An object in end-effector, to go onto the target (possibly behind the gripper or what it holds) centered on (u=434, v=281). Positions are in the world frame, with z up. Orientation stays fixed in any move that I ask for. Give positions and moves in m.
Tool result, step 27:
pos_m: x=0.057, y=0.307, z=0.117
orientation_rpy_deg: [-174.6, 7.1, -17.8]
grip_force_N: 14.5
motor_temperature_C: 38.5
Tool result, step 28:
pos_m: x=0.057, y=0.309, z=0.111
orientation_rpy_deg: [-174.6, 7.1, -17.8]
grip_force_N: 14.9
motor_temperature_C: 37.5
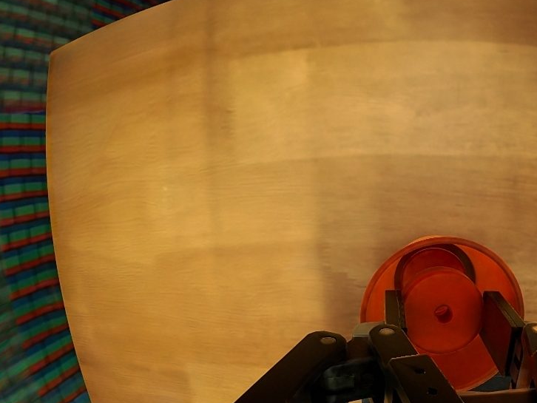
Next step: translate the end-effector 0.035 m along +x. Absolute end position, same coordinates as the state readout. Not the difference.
x=0.092, y=0.309, z=0.111
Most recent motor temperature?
37.5 C
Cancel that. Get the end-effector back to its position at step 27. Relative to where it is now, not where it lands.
x=0.000, y=-0.002, z=0.006
